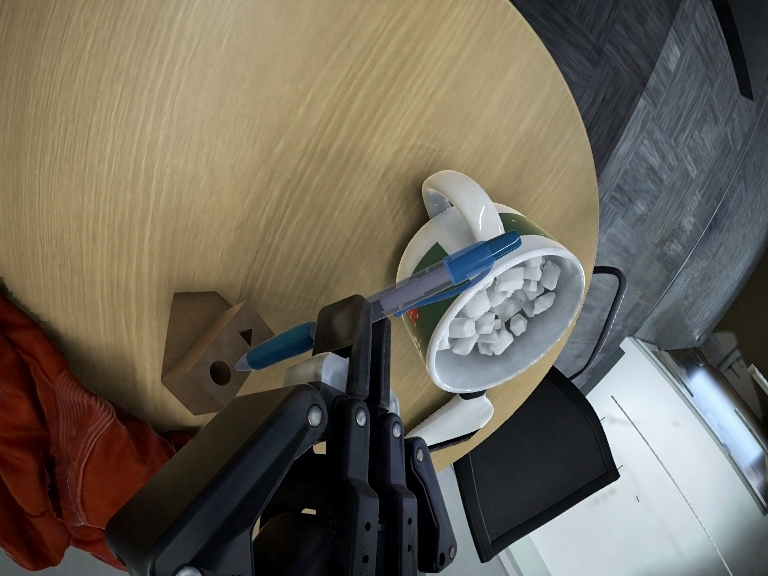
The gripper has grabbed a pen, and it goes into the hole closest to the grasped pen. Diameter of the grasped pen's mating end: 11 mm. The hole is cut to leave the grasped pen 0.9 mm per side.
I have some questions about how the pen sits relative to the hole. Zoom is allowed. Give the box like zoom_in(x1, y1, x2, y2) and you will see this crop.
zoom_in(200, 330, 300, 430)
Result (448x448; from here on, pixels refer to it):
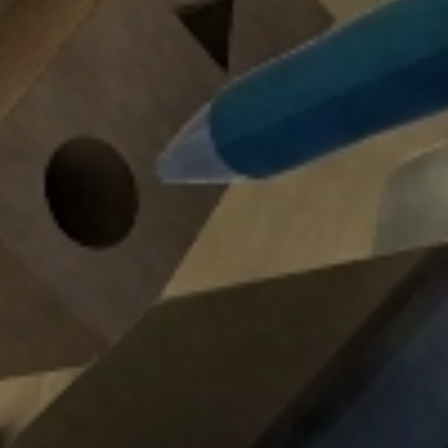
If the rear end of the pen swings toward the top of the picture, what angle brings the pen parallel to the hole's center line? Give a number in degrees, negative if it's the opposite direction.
-4
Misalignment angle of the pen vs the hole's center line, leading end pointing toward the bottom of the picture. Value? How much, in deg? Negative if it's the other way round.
4
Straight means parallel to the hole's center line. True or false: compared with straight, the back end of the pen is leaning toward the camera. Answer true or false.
false
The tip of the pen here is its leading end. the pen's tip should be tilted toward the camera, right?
no
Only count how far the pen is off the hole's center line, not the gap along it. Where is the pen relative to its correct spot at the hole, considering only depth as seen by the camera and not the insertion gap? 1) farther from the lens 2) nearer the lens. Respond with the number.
1
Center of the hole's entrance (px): [92, 192]
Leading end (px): [158, 172]
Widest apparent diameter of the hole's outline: 116 px
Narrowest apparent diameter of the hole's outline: 90 px
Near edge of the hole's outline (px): [48, 206]
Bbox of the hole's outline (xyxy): [44, 136, 138, 249]
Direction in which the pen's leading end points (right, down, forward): [-0.85, 0.40, 0.34]
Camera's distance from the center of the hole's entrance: 18.1 cm
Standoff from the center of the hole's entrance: 7.2 mm
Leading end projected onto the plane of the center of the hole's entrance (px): [121, 184]
